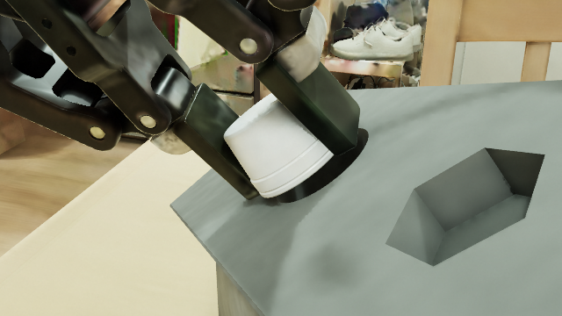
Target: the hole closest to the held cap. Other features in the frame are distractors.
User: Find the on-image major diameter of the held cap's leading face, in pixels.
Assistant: 102
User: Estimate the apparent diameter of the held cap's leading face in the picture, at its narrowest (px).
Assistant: 25
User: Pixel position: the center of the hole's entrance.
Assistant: (321, 164)
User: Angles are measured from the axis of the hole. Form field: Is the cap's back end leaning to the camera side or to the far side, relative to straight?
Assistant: The back end leans 3° to the far side.
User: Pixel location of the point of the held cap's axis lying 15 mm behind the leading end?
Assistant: (274, 128)
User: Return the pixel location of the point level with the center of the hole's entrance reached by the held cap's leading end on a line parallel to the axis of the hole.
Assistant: (308, 173)
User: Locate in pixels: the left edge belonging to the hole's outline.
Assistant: (276, 199)
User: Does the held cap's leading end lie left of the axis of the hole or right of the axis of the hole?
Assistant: Left
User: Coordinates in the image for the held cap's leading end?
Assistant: (302, 165)
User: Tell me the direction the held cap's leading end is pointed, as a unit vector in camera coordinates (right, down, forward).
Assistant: [0.59, 0.78, 0.22]
